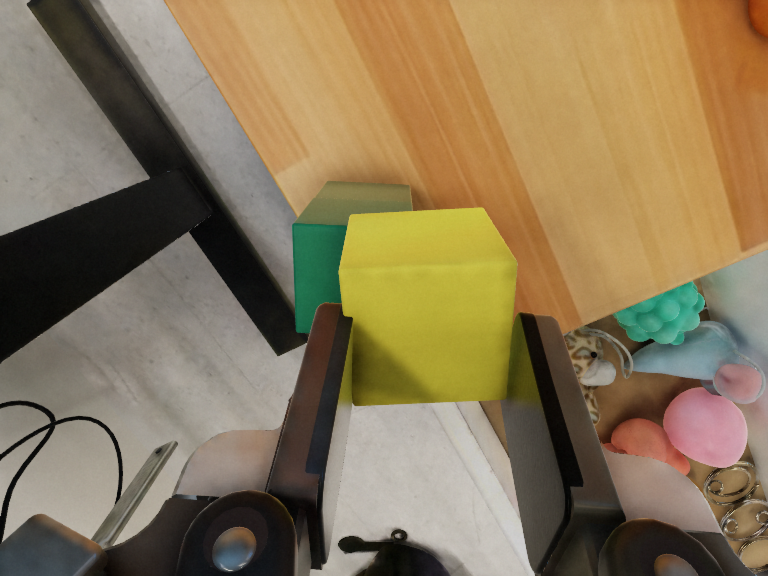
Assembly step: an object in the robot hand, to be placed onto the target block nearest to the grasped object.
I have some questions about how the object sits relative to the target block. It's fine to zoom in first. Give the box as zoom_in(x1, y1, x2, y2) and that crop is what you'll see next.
zoom_in(210, 110, 630, 530)
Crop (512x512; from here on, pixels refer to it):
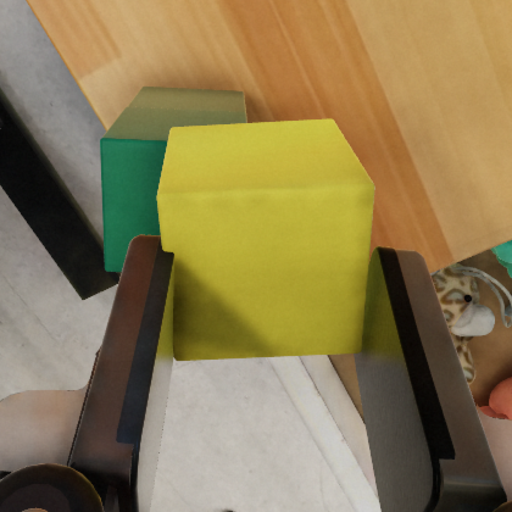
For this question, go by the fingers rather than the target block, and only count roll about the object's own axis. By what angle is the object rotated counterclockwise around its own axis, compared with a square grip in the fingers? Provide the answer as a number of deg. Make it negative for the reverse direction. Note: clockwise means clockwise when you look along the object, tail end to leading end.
5.6
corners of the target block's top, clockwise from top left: (98, 137), (251, 145), (242, 280), (103, 273)
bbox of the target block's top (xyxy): [98, 137, 251, 280]
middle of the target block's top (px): (173, 212)
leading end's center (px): (253, 195)
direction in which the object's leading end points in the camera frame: [0.00, -0.45, 0.89]
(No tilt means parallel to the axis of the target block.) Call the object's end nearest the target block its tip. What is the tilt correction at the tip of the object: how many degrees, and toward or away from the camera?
3.8° away from the camera
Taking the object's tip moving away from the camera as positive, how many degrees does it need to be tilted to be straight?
3.8°
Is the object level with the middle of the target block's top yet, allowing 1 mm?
no
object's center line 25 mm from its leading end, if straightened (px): (259, 254)
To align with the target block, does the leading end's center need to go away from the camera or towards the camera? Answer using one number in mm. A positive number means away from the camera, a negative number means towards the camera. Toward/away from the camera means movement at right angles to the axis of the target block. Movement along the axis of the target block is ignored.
6.6
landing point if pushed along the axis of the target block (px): (252, 187)
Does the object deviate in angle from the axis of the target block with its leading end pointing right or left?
left
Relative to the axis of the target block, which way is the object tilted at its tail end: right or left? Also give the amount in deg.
right, 2.0 degrees
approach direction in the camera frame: [0.03, -0.39, 0.92]
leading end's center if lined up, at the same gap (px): (171, 221)
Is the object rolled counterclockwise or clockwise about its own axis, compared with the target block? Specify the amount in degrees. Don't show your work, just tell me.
counterclockwise, 5.4 degrees
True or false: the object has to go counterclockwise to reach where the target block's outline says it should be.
False.
